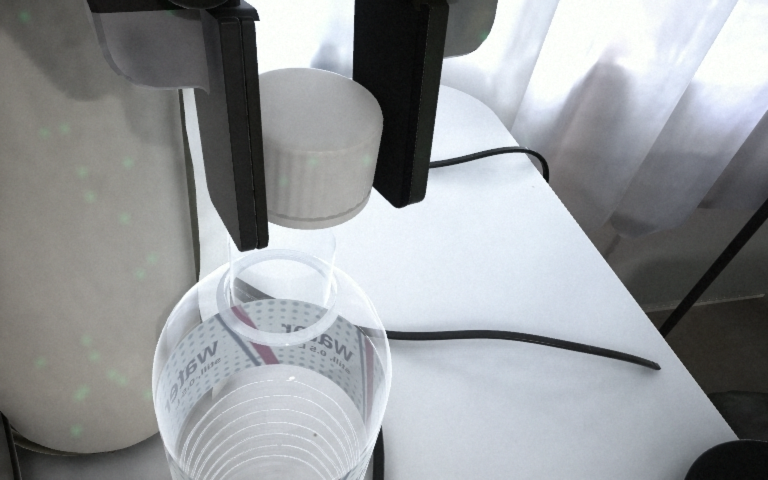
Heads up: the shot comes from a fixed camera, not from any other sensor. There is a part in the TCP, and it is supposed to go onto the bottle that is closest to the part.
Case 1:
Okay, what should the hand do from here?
Swing the part's top 4 deg away from the camera, pivoting on its bottom. Move the part 0.34 cm left and 0.53 cm towards the camera. Then slide it straight on.
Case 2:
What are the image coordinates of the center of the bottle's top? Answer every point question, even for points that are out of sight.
(284, 239)
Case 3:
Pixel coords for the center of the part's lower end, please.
(304, 180)
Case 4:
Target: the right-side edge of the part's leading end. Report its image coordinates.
(371, 185)
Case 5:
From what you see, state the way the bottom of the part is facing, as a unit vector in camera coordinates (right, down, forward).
[-0.17, 0.67, 0.72]
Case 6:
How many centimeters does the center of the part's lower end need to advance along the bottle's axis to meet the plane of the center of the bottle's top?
1.19 cm
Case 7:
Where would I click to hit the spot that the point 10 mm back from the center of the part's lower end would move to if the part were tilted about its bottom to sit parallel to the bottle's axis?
(307, 138)
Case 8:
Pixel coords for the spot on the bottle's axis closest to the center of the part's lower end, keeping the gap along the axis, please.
(286, 195)
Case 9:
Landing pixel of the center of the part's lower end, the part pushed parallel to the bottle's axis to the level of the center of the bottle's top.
(301, 224)
